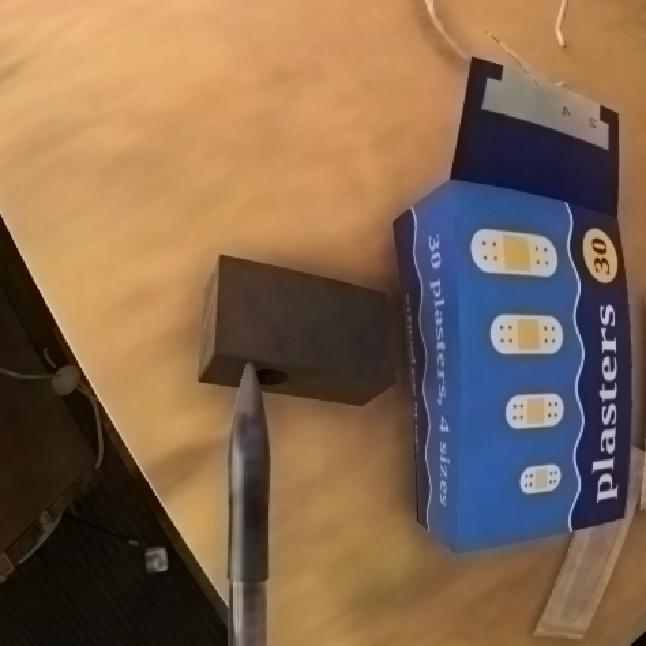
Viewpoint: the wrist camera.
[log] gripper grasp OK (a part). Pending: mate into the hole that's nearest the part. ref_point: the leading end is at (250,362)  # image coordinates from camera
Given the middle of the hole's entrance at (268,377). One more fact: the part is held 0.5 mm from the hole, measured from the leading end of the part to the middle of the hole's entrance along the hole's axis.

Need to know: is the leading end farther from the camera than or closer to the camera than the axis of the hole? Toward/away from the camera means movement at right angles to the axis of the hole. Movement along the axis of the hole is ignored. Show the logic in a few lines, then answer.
Leading end at (250,362), hole at (268,377)
Gap along the axis ≈ 0.5 mm
Pushed straight in, it lands at (250,360)
Its miss has a component of 16.4 px closer to the camera
Scale that way ≈ 1.74 px/mm
Offset = 16.4 / 1.74 = 9.4 mm
Answer: Closer
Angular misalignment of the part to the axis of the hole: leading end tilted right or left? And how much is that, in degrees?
1 degree left
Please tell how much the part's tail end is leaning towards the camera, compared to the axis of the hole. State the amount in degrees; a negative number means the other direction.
-16
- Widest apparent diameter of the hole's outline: 39 px
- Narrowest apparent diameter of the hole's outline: 16 px
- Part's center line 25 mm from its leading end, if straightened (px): (247,466)
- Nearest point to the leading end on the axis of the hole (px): (268,379)
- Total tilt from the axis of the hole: 16 degrees
